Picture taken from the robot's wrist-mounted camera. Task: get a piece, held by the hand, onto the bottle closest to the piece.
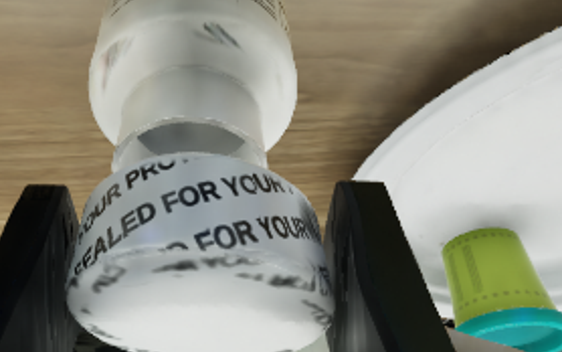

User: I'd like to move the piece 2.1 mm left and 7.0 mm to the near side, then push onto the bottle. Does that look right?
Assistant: Not yet. That move goes the wrong way. Shift the piece 2.1 mm left and 7.0 mm to the far side. Then slide it straight on.
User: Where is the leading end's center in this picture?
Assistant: [200, 228]
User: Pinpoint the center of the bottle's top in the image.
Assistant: [189, 175]
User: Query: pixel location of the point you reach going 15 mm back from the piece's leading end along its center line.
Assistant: [197, 311]
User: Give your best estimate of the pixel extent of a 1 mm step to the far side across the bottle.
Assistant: 3.3
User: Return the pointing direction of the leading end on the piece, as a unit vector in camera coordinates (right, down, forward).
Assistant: [0.04, -0.81, 0.59]
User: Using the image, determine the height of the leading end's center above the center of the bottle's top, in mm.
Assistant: 17.4 mm
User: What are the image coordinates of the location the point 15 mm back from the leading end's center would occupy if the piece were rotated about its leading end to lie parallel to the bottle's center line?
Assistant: [199, 312]
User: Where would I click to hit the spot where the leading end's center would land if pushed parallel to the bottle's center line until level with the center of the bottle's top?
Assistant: [201, 151]
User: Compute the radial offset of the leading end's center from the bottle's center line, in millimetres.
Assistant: 7.3 mm
